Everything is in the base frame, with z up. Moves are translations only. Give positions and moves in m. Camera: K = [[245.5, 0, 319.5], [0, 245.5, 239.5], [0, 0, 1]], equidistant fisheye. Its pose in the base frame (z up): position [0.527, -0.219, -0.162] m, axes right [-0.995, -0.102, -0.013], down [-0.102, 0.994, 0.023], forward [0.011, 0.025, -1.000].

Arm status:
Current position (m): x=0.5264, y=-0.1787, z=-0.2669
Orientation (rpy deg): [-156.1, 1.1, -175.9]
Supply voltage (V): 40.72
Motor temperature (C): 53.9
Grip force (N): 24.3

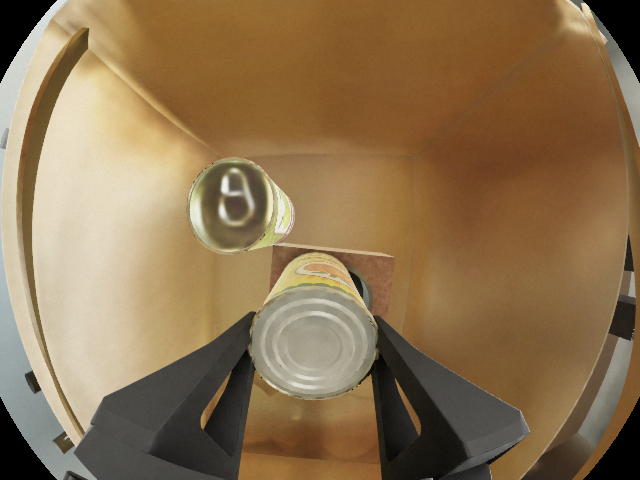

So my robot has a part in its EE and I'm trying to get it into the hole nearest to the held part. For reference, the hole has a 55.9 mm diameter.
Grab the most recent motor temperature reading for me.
53.9 C

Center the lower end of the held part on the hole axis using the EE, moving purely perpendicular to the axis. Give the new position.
x=0.5114, y=-0.1669, z=-0.2669

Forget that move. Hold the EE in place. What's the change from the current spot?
x=0.0000, y=0.0000, z=0.0000
